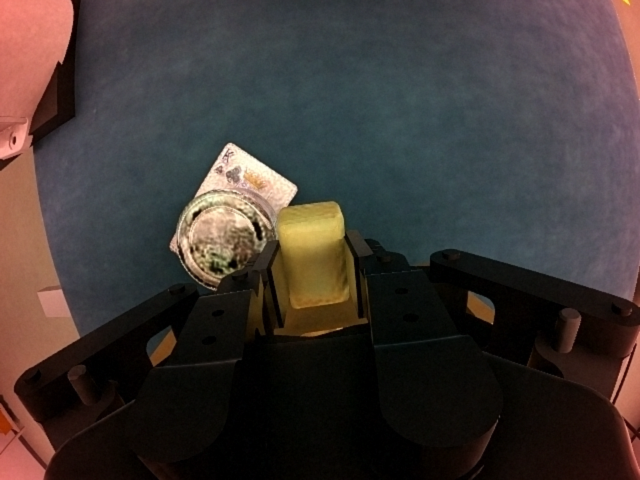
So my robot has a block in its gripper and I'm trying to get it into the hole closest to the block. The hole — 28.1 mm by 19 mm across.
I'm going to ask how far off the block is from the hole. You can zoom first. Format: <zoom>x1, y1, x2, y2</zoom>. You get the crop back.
<zoom>190, 180, 450, 440</zoom>
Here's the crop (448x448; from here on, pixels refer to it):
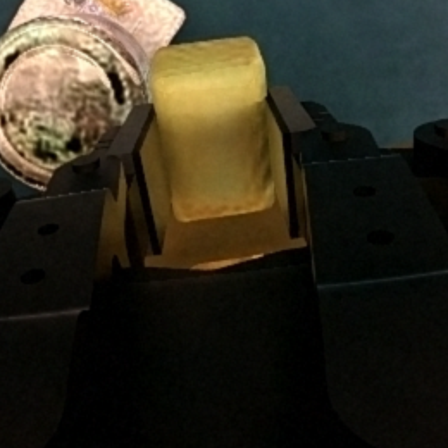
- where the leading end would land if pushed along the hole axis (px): [233, 254]
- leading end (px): [225, 203]
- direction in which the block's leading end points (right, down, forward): [0.12, 0.91, 0.39]
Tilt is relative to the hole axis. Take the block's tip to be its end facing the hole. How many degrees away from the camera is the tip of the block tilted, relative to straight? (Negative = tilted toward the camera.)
10°
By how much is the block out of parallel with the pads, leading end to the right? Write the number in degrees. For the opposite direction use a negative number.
0
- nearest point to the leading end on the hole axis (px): [229, 223]
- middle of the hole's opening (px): [238, 277]
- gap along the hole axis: 1.60 cm
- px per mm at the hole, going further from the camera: 2.1
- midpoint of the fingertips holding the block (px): [216, 142]
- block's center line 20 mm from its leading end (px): [215, 137]
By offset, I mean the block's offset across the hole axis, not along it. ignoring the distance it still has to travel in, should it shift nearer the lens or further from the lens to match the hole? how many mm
nearer the lens, 11.8 mm
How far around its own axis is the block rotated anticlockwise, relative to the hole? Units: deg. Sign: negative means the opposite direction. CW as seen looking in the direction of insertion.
-1
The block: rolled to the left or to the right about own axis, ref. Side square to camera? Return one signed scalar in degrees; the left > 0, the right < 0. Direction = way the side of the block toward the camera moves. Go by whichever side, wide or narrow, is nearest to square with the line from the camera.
1
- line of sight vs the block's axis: 55°
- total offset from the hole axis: 1.18 cm
